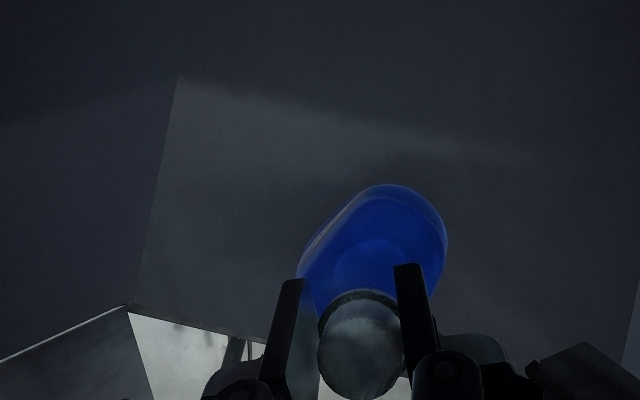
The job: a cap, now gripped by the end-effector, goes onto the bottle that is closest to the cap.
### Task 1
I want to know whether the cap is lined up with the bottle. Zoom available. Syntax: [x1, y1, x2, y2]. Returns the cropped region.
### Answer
[270, 230, 440, 400]
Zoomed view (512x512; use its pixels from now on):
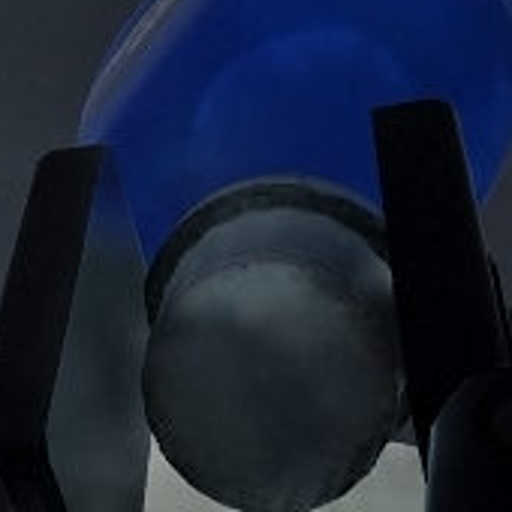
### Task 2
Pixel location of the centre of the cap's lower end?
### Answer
(289, 314)
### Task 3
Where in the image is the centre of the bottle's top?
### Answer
(287, 192)
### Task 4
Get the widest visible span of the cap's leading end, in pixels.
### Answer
291
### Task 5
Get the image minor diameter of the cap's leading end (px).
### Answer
279
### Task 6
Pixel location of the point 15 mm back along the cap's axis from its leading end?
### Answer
(277, 356)
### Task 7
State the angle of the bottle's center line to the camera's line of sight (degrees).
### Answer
10
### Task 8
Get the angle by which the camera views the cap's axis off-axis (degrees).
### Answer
14
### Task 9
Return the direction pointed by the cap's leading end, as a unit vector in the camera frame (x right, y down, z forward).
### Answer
[0.14, 0.00, 0.99]
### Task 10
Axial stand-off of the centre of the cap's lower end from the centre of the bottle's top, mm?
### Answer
Hard to tell when looking along the axis: roughly 12 to 31 mm. A side view would settle it.
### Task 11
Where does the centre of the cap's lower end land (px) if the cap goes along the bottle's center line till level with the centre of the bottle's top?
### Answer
(289, 262)
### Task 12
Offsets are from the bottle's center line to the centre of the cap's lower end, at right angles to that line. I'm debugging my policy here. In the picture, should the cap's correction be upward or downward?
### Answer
Upward
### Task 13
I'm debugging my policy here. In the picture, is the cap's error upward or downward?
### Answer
Downward
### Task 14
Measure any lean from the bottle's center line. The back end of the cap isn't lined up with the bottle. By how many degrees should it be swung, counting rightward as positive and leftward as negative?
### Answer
+4°
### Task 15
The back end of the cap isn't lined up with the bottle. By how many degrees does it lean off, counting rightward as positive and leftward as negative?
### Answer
-4°
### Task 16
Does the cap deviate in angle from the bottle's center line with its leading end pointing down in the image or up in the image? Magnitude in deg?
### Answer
0 degrees
